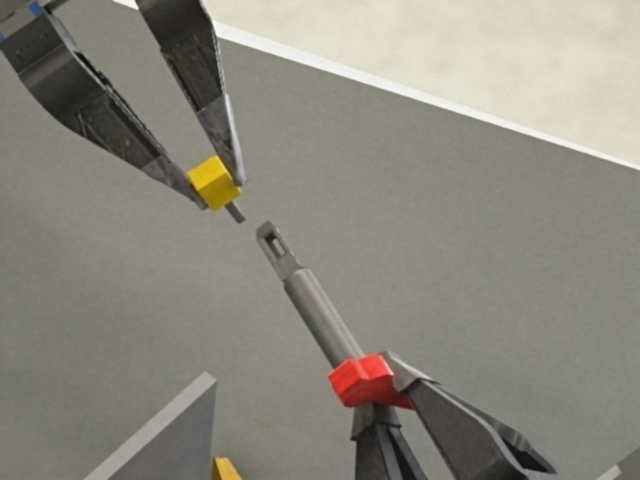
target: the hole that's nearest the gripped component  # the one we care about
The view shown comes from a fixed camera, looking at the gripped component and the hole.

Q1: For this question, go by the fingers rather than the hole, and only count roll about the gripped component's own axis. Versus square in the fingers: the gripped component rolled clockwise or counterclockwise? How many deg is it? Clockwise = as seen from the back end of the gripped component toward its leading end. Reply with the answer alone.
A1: Clockwise, 1°
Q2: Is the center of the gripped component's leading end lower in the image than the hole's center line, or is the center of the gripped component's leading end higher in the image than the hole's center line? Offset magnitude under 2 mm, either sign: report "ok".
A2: Higher
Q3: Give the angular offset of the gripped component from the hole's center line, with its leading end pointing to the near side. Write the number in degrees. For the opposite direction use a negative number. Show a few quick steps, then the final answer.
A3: Leading end at (240, 218)
30 mm back along its center line: (219, 190)
If it were straight, that would be at (201, 204)
The difference has a component of 11.2 px to the near side
At about 2.56 px/mm, that's 11.2 / 2.56 = 4.4 mm
Its back end leans asin(4.4 / 30) = 8° that way, so its leading end points to the far side
So: -8
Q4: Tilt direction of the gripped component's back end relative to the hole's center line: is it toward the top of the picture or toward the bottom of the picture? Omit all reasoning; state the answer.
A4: Up
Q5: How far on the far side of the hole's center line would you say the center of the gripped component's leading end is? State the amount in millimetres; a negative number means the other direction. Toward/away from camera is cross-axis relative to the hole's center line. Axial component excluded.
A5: +7.7
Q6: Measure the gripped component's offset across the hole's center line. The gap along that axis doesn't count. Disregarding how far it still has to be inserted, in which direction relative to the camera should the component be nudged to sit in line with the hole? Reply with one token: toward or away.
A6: toward
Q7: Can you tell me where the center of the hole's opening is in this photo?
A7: (273, 245)
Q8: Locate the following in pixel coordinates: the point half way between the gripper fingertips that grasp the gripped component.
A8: (217, 189)
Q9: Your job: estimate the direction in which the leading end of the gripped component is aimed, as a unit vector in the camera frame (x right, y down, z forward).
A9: [0.20, 0.31, 0.93]
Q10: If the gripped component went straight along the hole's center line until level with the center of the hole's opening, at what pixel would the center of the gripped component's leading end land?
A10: (260, 224)
